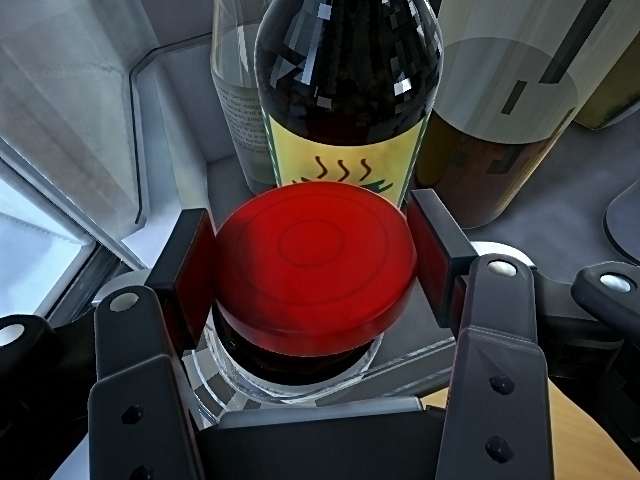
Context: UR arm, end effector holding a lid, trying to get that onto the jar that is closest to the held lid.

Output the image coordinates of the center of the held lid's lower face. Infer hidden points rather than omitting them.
(314, 265)
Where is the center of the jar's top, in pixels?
(296, 286)
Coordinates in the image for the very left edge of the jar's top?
(213, 297)
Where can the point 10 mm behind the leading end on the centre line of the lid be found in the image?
(311, 244)
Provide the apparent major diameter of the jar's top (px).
162 px
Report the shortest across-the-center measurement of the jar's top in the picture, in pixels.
152 px
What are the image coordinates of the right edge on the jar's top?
(377, 276)
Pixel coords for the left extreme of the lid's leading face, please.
(214, 279)
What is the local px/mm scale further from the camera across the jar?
2.7
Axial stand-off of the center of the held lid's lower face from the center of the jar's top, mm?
13.5 mm
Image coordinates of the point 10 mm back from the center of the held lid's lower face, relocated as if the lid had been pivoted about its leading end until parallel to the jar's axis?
(313, 252)
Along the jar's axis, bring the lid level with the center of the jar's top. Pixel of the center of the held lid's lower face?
(315, 280)
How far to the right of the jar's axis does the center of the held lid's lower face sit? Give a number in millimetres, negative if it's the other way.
+6.7
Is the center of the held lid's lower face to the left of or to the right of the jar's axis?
Right
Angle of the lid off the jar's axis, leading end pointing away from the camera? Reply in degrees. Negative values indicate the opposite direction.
-18
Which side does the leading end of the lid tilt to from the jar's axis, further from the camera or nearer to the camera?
Nearer
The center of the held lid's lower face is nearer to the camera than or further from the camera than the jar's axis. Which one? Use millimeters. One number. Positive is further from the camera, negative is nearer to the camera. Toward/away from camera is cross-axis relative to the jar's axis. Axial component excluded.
+1.4
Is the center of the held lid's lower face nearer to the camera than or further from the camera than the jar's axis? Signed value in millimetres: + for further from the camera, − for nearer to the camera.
+1.4
